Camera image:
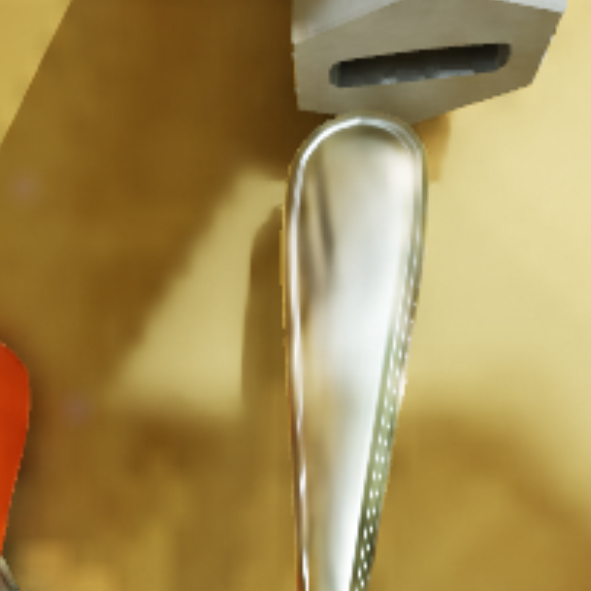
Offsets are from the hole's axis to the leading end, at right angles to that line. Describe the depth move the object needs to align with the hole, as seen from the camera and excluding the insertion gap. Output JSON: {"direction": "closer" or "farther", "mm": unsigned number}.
{"direction": "closer", "mm": 7.0}
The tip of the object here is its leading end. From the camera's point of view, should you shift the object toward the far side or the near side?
The near side
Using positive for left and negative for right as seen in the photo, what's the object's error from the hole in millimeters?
+8.2 mm
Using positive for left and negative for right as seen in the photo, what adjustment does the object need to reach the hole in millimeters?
-8.2 mm
